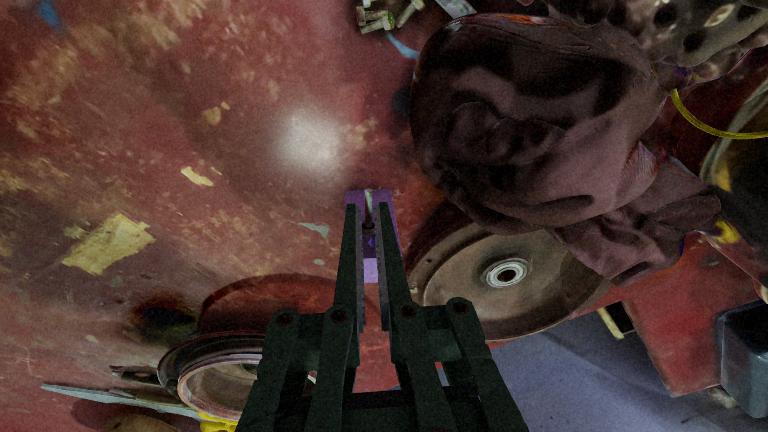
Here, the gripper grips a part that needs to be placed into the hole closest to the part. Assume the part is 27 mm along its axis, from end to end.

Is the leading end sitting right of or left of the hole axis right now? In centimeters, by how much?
0.45 cm left
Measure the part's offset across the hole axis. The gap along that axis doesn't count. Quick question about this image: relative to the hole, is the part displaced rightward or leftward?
It's displaced leftward.
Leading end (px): (368, 230)
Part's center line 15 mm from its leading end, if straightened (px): (367, 210)
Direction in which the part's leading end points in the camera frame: [0.00, 0.84, 0.55]
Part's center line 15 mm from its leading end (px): (367, 208)
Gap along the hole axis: 1.51 cm
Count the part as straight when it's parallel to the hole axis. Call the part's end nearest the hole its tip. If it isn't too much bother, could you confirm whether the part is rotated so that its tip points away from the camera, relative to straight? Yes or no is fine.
No
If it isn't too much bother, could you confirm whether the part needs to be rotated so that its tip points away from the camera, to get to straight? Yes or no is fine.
Yes
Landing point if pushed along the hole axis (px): (368, 249)
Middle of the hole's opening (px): (376, 242)
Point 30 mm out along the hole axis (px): (375, 204)
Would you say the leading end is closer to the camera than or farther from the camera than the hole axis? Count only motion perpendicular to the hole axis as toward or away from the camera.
Closer
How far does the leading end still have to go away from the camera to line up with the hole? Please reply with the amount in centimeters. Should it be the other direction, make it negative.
0.59
